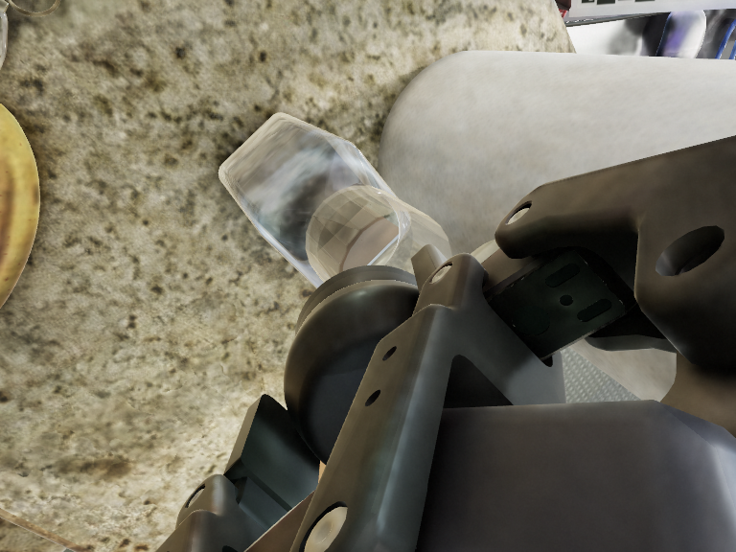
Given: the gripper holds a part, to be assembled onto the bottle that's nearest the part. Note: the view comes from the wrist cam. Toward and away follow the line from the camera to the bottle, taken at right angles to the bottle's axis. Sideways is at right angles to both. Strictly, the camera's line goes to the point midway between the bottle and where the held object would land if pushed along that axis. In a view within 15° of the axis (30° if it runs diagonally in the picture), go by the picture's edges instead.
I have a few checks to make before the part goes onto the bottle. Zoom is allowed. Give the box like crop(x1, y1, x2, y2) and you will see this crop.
crop(100, 90, 530, 520)
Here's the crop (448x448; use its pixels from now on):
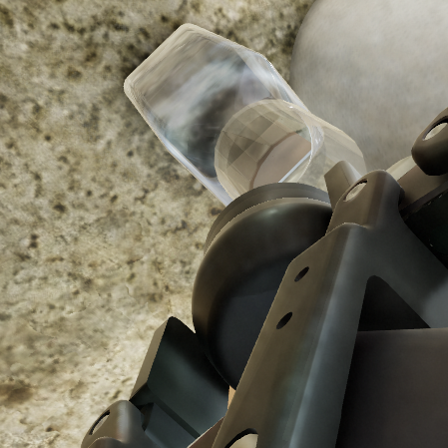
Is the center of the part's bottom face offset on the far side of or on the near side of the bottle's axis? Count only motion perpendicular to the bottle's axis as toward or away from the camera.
near side
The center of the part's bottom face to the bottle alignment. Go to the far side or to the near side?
far side
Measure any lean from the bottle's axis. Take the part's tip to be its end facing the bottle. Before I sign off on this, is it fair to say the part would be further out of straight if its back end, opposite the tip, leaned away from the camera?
No
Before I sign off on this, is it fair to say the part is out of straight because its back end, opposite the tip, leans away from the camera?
No
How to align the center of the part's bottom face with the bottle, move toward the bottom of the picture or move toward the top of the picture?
up
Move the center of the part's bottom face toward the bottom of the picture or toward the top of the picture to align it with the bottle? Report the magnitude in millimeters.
up, 22 mm
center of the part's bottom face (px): (283, 258)
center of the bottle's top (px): (312, 190)
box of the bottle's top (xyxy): [251, 128, 367, 246]
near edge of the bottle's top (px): (272, 149)
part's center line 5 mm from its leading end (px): (285, 265)
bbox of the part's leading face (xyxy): [203, 182, 362, 328]
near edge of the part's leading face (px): (229, 203)
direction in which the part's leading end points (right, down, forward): [-0.11, -0.30, 0.95]
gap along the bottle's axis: 22 mm
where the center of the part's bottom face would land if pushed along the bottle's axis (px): (257, 227)
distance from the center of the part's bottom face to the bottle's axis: 22 mm
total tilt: 17°
